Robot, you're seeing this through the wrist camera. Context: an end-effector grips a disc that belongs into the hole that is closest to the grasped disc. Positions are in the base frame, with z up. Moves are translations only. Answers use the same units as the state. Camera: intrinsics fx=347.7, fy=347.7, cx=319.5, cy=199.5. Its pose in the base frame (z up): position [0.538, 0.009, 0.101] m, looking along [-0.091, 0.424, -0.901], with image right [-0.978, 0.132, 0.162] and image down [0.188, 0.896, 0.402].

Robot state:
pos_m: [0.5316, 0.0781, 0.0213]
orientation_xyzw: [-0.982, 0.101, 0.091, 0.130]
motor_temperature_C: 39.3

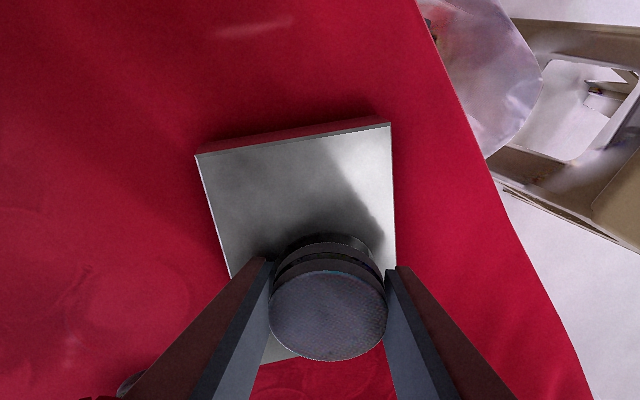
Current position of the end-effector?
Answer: [0.5316, 0.0781, 0.0213]
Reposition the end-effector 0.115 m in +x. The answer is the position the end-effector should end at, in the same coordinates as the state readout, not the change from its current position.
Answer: [0.6466, 0.0781, 0.0213]
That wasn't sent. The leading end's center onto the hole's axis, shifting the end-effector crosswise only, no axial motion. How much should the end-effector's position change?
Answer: [0.0005, 0.0007, 0.0000]
